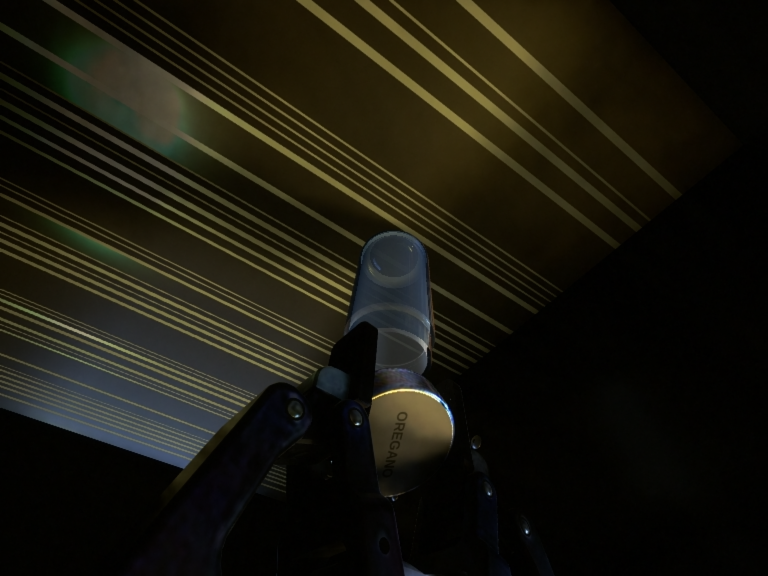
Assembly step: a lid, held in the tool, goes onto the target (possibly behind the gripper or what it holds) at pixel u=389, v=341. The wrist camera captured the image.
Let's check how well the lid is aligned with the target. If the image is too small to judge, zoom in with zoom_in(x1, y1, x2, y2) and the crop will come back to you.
zoom_in(290, 270, 530, 510)
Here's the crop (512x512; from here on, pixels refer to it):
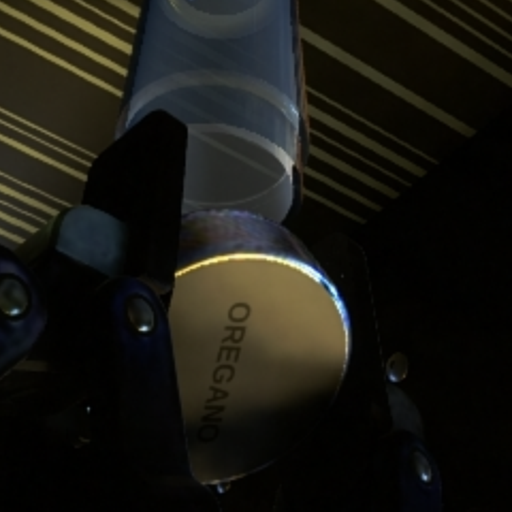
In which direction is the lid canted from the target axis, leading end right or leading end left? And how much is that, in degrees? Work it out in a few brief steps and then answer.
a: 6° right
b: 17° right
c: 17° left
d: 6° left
Leading end at [204, 322]
10 mm back along its center line: [220, 358]
If it were straight, that would be at [201, 375]
The difference has a component of 17.8 px right
At about 6.07 px/mm, that's 17.8 / 6.07 = 2.9 mm
Its tail end leans asin(2.9 / 10) = 17° that way, so its leading end points left
So: c
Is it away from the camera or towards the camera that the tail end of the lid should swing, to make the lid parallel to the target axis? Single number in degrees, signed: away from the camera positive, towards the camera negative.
21
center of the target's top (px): [211, 153]
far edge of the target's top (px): [207, 217]
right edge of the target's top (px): [307, 158]
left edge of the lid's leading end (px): [76, 337]
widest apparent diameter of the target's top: 190 px
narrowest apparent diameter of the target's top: 137 px
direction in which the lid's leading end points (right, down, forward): [-0.26, -0.26, 0.93]
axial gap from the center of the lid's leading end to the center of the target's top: 42.2 mm
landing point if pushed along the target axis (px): [213, 153]
